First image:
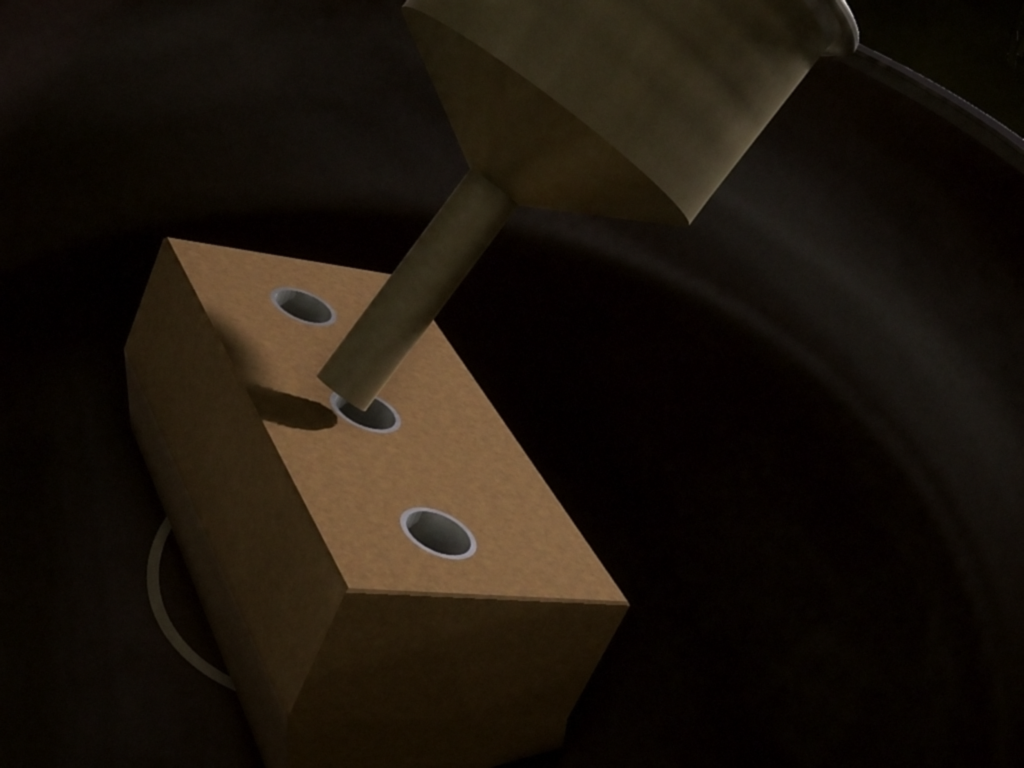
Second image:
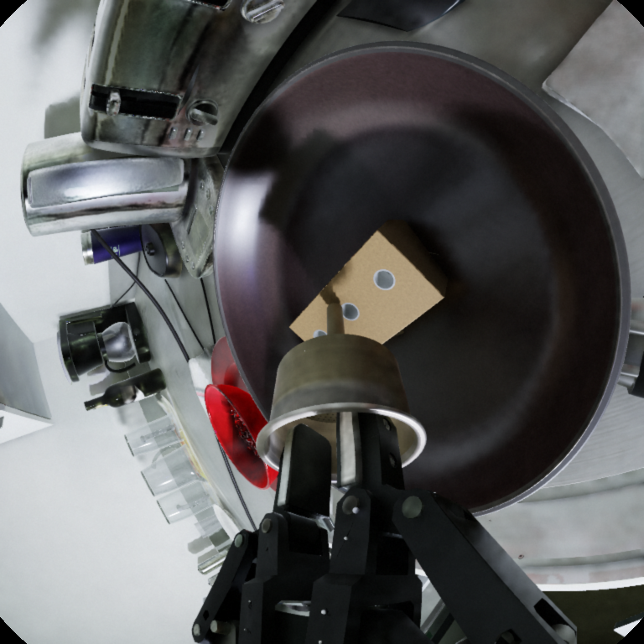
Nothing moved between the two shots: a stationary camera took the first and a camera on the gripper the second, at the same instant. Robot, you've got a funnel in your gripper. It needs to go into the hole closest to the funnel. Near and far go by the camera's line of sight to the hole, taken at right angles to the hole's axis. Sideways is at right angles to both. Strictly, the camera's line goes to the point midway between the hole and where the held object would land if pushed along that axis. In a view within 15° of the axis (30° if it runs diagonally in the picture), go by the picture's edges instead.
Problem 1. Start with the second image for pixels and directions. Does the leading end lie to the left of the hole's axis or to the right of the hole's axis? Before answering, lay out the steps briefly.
Leading end at (334, 309), hole at (349, 311)
Gap along the axis ≈ 4.8 mm
Pushed straight in, it lands at (337, 305)
Its miss has a component of 13.1 px to the left
Scale that way ≈ 1.58 px/mm
Offset = 13.1 / 1.58 = 8.3 mm
Answer: left
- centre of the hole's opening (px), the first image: (365, 410)
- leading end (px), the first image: (341, 393)
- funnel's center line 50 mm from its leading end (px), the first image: (521, 151)
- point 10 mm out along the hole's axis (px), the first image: (386, 362)
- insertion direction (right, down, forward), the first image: [-0.39, 0.82, 0.42]
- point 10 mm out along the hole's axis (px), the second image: (343, 319)
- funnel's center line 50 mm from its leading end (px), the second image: (337, 369)
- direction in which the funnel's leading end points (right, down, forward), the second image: [0.00, -0.63, 0.78]
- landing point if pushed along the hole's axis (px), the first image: (330, 416)
